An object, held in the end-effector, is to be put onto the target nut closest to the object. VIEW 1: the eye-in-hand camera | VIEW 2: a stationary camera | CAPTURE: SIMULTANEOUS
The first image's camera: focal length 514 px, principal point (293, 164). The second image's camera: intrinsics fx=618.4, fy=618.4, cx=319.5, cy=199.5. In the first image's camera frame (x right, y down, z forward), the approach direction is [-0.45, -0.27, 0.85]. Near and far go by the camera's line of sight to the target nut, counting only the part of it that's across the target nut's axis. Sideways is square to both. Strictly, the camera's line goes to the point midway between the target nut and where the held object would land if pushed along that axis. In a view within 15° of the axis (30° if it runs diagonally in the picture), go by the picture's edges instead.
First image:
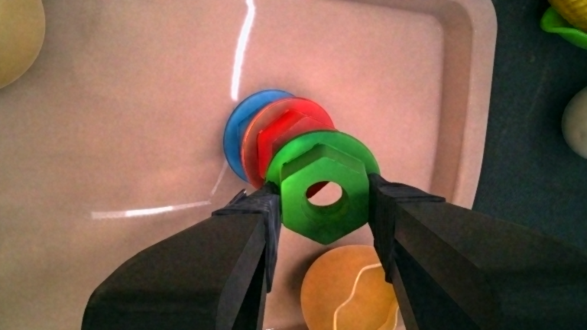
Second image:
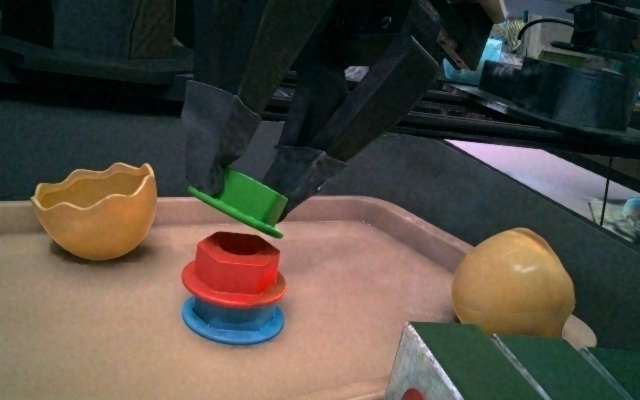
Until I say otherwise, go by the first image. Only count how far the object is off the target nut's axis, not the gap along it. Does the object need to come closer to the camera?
Yes.
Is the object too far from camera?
Yes
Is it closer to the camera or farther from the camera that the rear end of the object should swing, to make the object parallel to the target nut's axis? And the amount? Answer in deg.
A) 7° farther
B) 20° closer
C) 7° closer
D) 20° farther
D
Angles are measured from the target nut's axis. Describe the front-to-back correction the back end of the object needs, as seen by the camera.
Leaning away from the camera
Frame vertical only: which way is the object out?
Toward the bottom
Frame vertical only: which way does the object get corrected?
Toward the top
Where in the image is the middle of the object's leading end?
(322, 183)
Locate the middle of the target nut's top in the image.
(308, 159)
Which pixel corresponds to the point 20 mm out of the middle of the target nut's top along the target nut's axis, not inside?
(342, 178)
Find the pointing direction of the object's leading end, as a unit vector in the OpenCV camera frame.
[-0.01, -0.37, 0.93]
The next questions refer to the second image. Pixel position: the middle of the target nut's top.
(239, 246)
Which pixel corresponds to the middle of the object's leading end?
(234, 215)
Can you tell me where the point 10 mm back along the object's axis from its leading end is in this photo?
(248, 188)
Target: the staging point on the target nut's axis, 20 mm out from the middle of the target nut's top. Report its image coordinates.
(248, 188)
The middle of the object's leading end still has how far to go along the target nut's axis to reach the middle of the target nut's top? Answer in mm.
8 mm
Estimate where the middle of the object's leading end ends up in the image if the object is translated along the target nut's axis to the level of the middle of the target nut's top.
(230, 239)
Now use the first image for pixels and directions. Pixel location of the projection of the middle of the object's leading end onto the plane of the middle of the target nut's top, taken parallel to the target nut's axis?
(308, 175)
